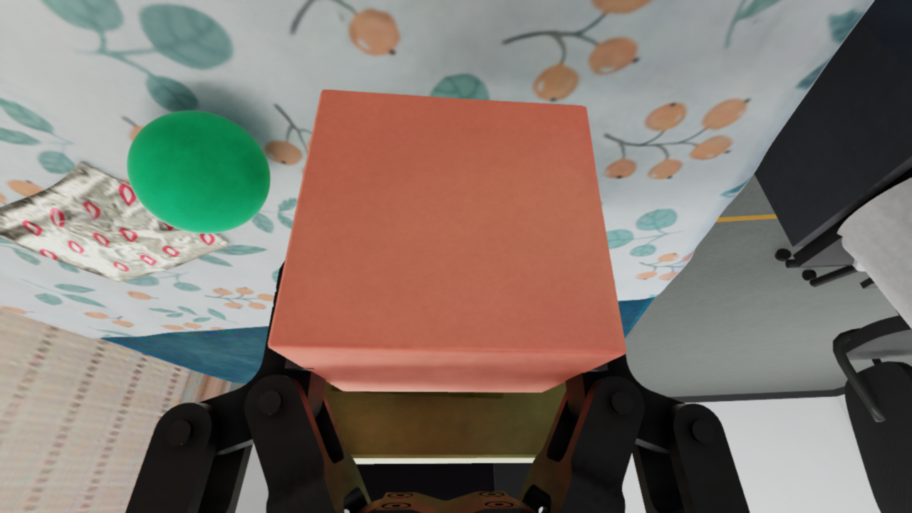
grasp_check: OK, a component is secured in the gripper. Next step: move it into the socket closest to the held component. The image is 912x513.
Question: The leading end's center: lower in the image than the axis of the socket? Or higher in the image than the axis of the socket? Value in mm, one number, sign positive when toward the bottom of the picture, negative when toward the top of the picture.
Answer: 3.8
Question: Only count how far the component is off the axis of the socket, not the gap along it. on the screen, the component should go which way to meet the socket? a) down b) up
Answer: b
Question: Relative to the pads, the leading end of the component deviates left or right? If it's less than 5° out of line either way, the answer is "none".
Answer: none
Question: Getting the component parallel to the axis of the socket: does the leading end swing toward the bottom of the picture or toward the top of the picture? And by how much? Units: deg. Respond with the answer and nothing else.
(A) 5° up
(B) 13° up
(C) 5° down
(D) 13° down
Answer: C
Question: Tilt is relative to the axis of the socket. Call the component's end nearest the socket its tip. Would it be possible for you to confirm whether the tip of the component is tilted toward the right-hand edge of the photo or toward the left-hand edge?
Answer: It is tilted toward the right-hand edge.
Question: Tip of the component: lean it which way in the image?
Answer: Left
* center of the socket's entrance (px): [425, 315]
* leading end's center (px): [445, 300]
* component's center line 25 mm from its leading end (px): [449, 275]
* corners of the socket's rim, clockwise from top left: [351, 237], [493, 261], [504, 399], [330, 390]
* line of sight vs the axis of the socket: 26°
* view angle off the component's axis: 19°
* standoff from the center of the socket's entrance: 26.8 mm
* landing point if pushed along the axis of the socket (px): [425, 323]
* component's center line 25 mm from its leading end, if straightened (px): [469, 271]
